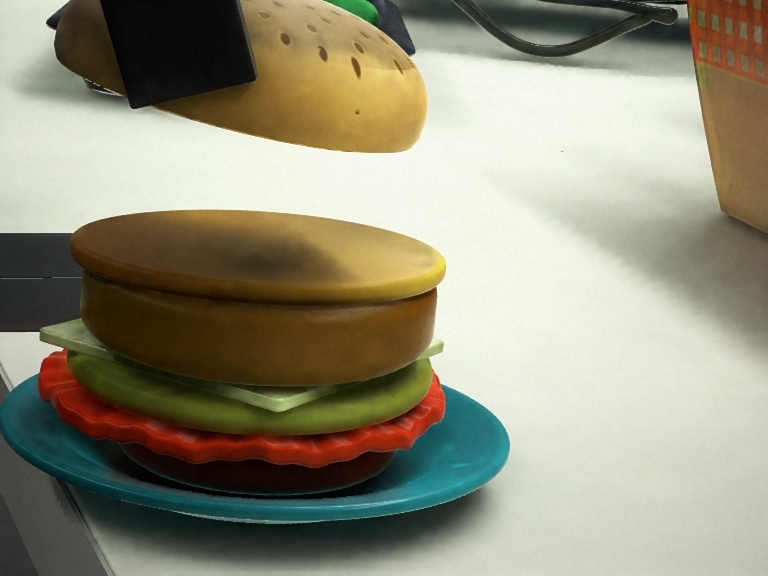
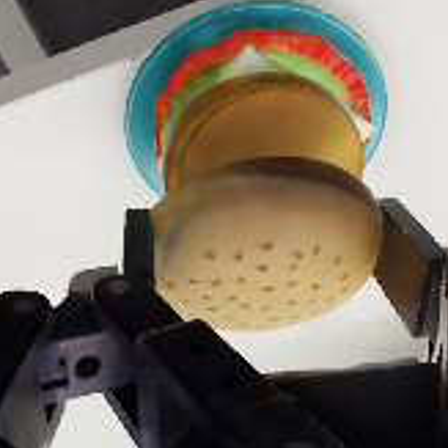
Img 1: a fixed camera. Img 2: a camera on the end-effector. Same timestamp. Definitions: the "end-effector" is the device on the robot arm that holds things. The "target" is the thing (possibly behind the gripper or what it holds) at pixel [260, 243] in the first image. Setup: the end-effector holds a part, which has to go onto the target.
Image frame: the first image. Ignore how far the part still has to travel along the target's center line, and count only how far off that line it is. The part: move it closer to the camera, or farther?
Farther
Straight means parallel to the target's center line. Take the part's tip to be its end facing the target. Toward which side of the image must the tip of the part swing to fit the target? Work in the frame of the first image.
Right
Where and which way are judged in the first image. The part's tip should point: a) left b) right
b
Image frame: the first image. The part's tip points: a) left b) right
a
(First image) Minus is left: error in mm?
-6 mm
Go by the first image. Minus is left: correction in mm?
6 mm
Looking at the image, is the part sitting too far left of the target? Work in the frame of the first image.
Yes
